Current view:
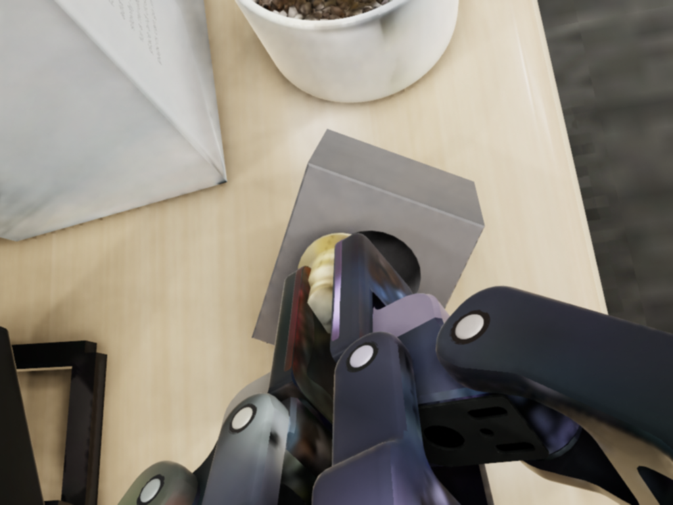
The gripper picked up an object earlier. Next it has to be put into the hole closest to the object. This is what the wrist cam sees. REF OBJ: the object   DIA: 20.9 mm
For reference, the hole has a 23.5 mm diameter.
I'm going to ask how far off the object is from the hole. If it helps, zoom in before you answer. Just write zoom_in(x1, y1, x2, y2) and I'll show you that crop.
zoom_in(210, 140, 480, 410)
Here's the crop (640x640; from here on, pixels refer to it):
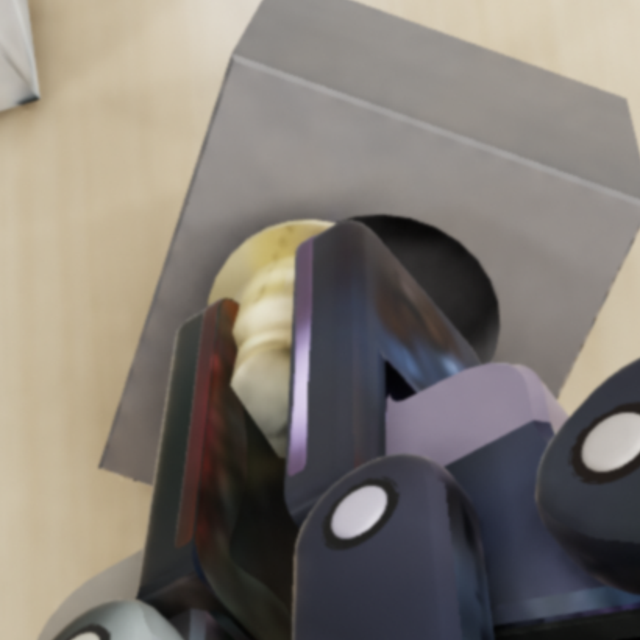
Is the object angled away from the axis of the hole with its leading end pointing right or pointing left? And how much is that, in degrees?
4 deg right
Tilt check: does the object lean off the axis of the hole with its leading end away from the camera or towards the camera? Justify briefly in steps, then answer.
Leading end at (312, 321)
20 mm back along its center line: (274, 393)
If it were straight, that would be at (286, 425)
The difference has a component of 27.5 px towards the camera
At about 9.84 px/mm, that's 27.5 / 9.84 = 2.8 mm
Its back end leans asin(2.8 / 20) = 8° that way, so its leading end points away from the camera
Answer: Away
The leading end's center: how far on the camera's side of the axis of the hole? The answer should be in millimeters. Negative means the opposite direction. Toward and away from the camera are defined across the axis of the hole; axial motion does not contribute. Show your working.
Leading end at (312, 321), hole at (382, 321)
Gap along the axis ≈ 3.3 mm
Pushed straight in, it lands at (316, 307)
Its miss has a component of 0.7 px towards the camera
Scale that way ≈ 8.75 px/mm
Offset = 0.7 / 8.75 = 0.1 mm
Answer: 0.1
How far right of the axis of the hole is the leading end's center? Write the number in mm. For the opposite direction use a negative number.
-6.9
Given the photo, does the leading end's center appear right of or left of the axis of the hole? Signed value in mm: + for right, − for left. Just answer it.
-6.9
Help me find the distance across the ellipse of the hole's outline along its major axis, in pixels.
234
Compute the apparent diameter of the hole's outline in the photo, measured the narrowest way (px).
205
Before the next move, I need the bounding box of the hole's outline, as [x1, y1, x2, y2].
[267, 214, 499, 421]
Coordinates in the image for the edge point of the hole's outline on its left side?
(268, 298)
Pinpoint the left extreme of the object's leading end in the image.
(210, 298)
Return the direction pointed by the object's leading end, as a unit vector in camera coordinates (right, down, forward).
[0.17, -0.27, 0.95]
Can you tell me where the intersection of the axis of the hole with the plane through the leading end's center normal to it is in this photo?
(380, 336)
